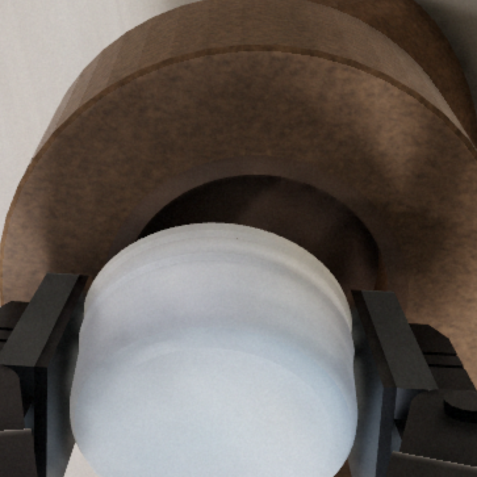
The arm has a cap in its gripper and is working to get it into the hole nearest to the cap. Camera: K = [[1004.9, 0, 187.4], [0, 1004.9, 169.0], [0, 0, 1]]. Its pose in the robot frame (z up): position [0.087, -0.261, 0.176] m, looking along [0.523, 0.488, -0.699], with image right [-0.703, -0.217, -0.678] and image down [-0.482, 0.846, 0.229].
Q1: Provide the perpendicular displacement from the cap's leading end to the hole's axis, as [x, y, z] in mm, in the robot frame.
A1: [-4.6, -0.7, -4.0]
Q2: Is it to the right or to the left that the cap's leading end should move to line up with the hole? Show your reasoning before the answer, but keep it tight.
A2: Leading end at [216, 331], hole at [254, 297]
Gap along the axis ≈ 12.0 mm
Pushed straight in, it lands at [217, 293]
Its miss has a component of 37.2 px to the left
Scale that way ≈ 6.12 px/mm
Offset = 37.2 / 6.12 = 6.1 mm
Final answer: Right
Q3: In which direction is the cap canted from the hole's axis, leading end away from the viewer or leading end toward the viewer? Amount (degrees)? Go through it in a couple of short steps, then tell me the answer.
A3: Leading end at [216, 331]
20 mm back along its center line: [212, 430]
If it were straight, that would be at [214, 409]
The difference has a component of 22.5 px away from the viewer
At about 6.18 px/mm, that's 22.5 / 6.18 = 3.6 mm
Its back end leans asin(3.6 / 20) = 10° that way, so its leading end points toward the viewer
Final answer: 10 deg toward
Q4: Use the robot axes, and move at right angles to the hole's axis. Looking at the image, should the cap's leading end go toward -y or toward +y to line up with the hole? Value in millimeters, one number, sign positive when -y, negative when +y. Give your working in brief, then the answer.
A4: Move to the right ≈ 6.1 mm, along [-0.72, -0.25, -0.65]
Move away from the viewer ≈ 0.8 mm, along [-0.27, 0.96, -0.07]
y: 6.1 × -0.25 + 0.8 × 0.96 = -0.8 mm
Final answer: 0.8
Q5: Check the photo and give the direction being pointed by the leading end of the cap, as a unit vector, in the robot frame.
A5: [0.66, -0.05, -0.75]
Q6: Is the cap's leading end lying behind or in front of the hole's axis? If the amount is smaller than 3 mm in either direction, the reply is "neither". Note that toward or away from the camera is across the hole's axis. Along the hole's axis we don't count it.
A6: neither
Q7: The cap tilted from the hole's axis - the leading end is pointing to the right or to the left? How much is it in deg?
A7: 1 deg right
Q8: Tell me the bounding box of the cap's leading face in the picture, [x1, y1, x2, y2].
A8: [82, 221, 351, 426]
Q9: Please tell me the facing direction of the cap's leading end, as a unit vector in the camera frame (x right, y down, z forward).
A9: [0.05, -0.54, 0.84]
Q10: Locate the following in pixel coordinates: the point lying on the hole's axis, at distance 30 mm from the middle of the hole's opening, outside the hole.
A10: [259, 405]
